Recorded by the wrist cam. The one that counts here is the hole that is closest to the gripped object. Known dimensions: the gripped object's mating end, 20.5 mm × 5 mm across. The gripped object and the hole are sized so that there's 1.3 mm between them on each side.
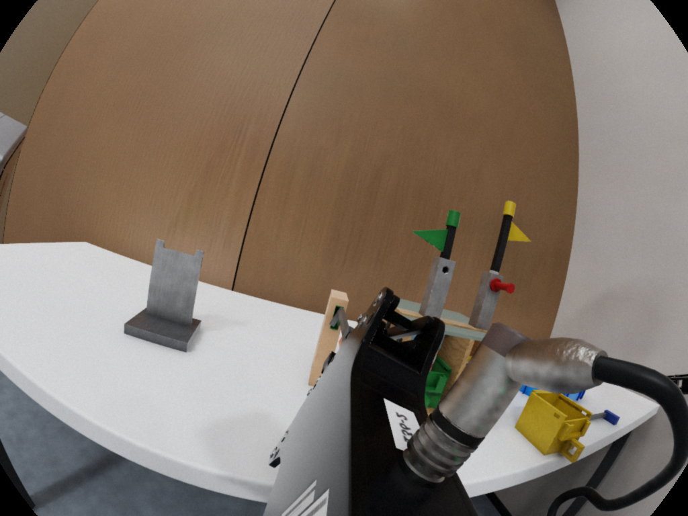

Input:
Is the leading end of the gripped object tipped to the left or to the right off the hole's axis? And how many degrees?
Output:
Left, 1°
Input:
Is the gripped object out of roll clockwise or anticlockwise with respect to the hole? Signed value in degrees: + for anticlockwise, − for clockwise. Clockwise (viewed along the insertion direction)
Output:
-18
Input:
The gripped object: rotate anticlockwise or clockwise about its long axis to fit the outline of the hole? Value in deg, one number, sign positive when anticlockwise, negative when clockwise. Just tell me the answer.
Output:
18
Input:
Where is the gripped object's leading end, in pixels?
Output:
(336, 316)
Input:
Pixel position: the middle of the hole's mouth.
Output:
(336, 318)
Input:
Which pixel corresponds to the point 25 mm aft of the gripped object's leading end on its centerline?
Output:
(337, 322)
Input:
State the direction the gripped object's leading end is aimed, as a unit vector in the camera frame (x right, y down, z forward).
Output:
[-0.06, -0.03, 1.00]
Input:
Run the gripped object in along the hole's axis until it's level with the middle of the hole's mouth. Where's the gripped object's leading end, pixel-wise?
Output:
(336, 315)
